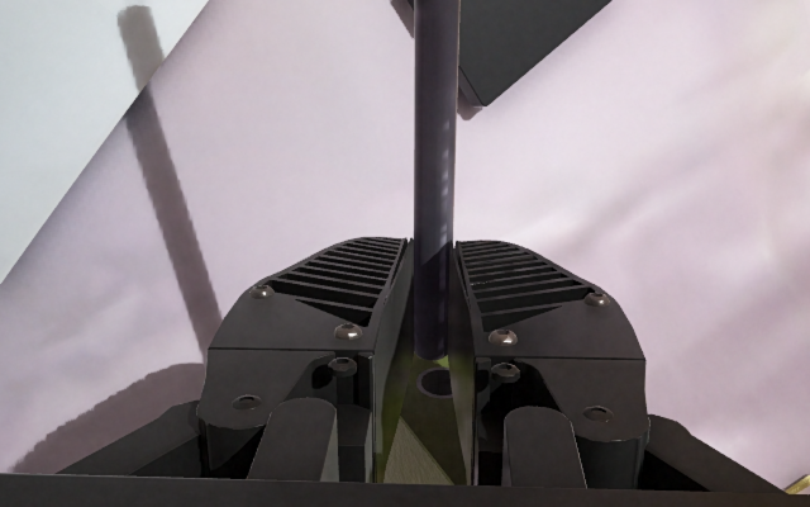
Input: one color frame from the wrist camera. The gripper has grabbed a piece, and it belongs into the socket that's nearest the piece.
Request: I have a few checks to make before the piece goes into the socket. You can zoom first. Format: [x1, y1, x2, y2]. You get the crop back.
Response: [290, 200, 530, 440]
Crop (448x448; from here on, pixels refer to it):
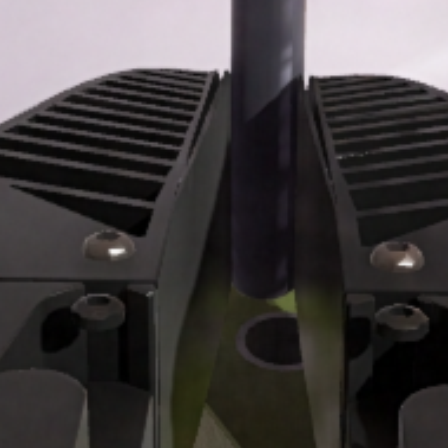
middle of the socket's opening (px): (284, 340)
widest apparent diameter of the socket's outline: 79 px
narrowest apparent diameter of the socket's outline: 48 px
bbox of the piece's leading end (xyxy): [230, 265, 297, 304]
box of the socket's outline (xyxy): [244, 316, 323, 365]
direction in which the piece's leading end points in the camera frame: [0.00, 0.89, 0.45]
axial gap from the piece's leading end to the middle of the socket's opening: 5.0 mm
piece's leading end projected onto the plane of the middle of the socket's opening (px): (263, 319)
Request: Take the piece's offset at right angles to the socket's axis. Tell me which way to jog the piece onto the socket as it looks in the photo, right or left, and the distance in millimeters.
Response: Right, 2.4 millimeters
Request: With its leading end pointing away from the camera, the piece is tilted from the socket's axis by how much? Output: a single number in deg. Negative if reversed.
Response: -1
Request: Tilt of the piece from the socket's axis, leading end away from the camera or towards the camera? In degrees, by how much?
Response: towards, 1°
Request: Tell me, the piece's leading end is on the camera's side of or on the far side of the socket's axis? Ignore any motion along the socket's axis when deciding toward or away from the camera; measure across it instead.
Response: far side
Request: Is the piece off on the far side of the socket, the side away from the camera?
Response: Yes
